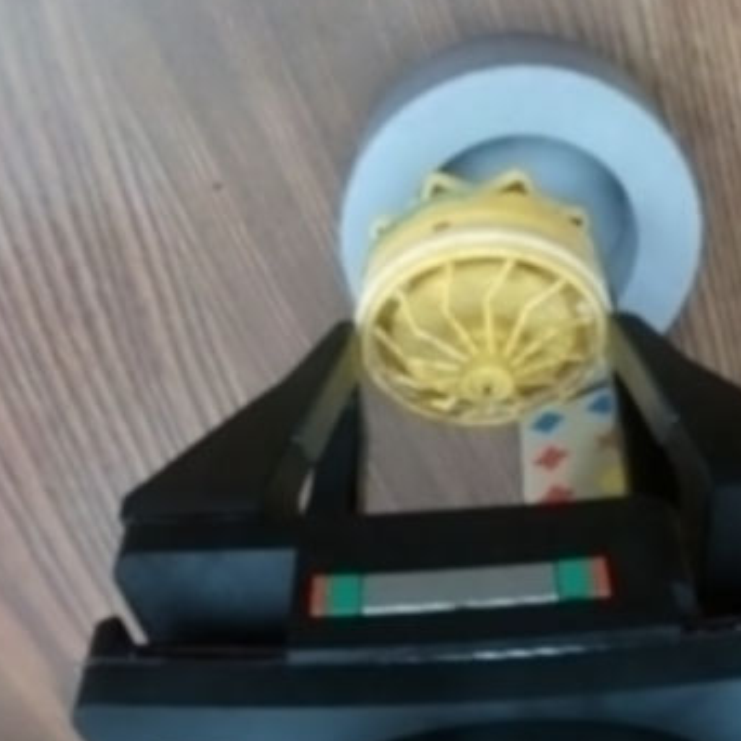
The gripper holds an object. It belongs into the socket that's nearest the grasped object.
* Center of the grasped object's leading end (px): [481, 261]
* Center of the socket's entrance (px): [522, 246]
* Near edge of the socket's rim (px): [515, 133]
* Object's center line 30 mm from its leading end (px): [486, 363]
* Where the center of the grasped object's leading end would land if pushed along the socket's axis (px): [480, 244]
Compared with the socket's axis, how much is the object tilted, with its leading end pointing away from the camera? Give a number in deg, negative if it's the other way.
-15
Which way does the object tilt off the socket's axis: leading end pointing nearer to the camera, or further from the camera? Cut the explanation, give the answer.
Nearer
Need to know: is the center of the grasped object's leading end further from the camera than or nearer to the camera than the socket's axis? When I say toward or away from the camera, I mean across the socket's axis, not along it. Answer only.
Nearer
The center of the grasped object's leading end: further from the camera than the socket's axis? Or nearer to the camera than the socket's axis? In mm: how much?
Nearer, 1 mm
